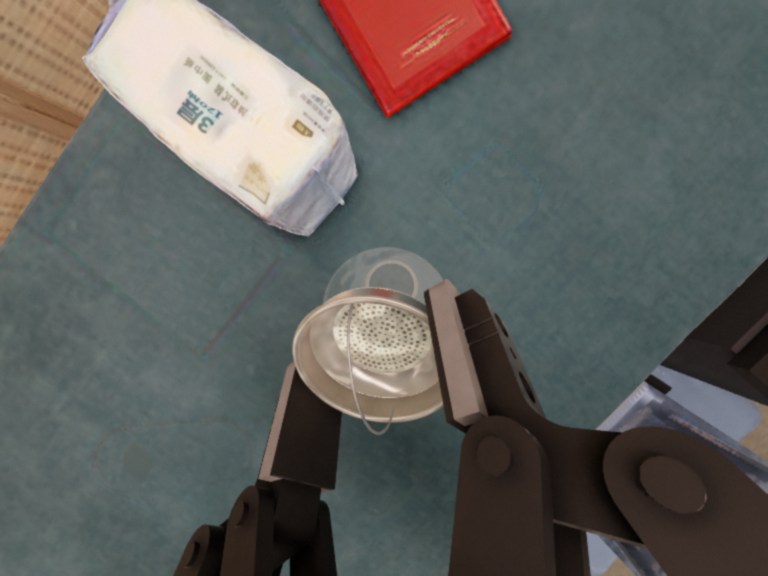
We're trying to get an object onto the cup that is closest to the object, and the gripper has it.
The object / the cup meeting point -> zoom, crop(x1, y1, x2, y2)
crop(250, 180, 540, 470)
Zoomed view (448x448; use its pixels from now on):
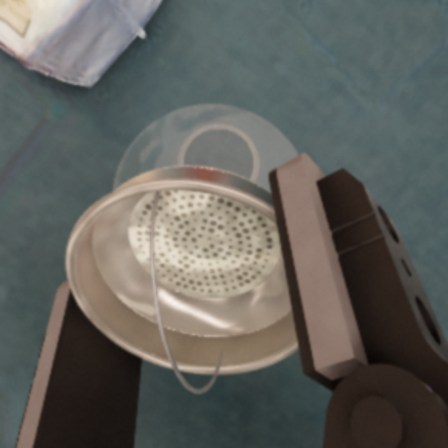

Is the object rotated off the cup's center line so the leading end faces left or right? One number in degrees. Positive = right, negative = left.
6.2

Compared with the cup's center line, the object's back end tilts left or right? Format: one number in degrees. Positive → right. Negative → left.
-6.2

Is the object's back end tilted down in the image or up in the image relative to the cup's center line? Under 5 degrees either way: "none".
Down

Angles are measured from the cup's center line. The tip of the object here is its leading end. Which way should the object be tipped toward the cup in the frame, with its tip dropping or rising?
dropping

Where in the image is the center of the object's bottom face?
(202, 241)

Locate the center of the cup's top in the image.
(210, 204)

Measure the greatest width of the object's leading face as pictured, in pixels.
176 px

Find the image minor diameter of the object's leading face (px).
135 px

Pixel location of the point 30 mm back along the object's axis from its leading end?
(175, 359)

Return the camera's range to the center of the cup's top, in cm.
14.6 cm

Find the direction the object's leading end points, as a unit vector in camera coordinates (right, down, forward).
[0.14, -0.51, 0.85]

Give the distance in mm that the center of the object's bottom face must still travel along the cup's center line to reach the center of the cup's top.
Unclear from nearly end-on: about 40 to 55 mm. A side view would settle it.

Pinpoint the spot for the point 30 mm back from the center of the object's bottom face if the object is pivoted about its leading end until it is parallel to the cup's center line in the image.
(193, 290)

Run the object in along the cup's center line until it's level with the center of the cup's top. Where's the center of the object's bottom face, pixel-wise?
(210, 205)

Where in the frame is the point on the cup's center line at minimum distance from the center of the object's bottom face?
(204, 239)
